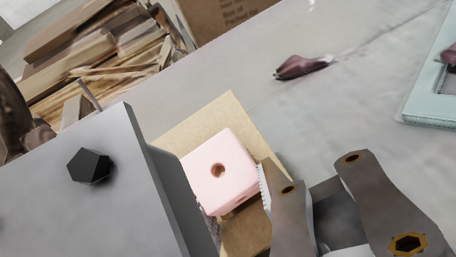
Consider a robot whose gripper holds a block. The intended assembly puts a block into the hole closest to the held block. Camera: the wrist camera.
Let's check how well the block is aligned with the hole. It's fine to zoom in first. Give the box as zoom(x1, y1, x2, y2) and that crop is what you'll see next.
zoom(140, 97, 300, 257)
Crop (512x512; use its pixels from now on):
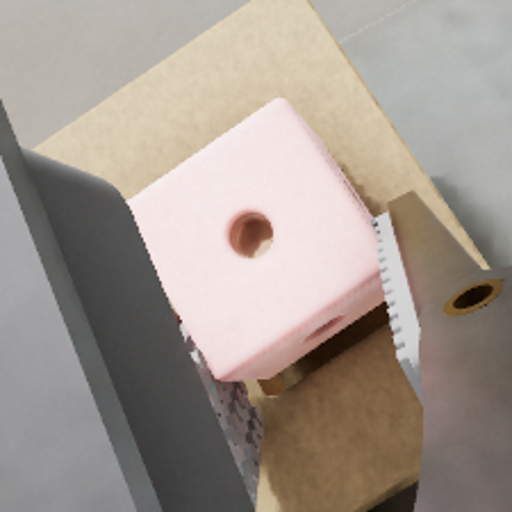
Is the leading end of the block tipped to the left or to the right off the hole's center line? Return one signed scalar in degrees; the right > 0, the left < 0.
-0.6
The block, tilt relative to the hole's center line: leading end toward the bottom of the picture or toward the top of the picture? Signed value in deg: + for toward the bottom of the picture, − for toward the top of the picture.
0.1
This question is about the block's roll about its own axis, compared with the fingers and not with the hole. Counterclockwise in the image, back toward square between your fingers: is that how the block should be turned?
No
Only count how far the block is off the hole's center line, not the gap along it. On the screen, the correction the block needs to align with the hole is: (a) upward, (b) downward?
(b) downward
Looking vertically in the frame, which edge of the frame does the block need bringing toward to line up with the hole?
The bottom edge
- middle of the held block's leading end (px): (292, 255)
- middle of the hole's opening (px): (297, 270)
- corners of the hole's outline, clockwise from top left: (178, 243), (326, 145), (424, 299), (268, 401)
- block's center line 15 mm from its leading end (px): (272, 245)
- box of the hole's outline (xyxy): [178, 145, 424, 401]
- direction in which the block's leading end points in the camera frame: [0.21, 0.24, 0.95]
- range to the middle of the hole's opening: 18.0 cm
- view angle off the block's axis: 13.1°
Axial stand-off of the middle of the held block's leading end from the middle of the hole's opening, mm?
Can't tell exactly when looking along the axis: probably 0 to 7 mm. A look from the side would help.
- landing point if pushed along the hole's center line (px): (293, 255)
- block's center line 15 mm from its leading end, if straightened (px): (271, 246)
